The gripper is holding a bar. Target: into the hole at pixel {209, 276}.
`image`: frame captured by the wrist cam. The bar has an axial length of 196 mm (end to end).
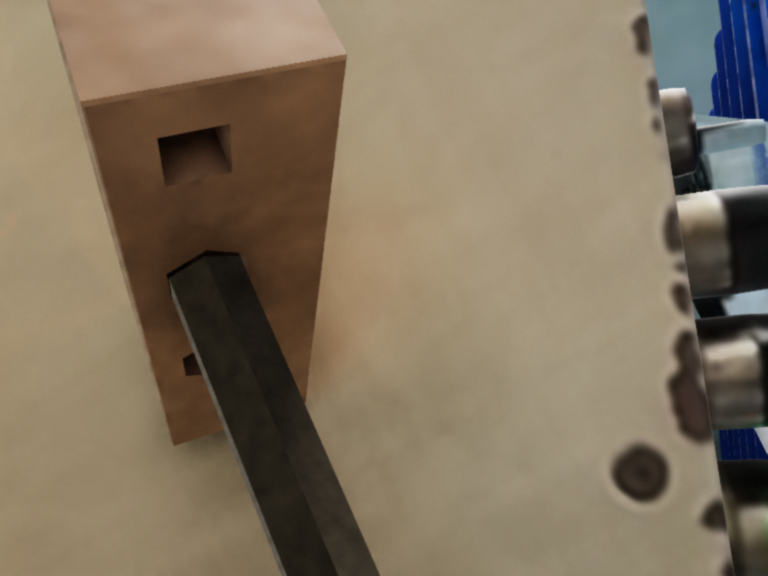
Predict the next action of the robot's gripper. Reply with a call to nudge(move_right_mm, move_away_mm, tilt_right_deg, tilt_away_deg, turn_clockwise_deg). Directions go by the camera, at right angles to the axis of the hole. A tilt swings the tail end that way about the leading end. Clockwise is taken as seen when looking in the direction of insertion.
nudge(0.5, 9.4, -3, -7, 0)
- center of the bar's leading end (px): [205, 276]
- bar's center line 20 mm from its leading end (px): [265, 421]
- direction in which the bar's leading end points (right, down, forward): [-0.43, -0.84, 0.34]
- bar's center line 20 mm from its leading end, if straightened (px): [256, 418]
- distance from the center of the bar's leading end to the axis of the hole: 9 mm
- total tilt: 7.2 degrees
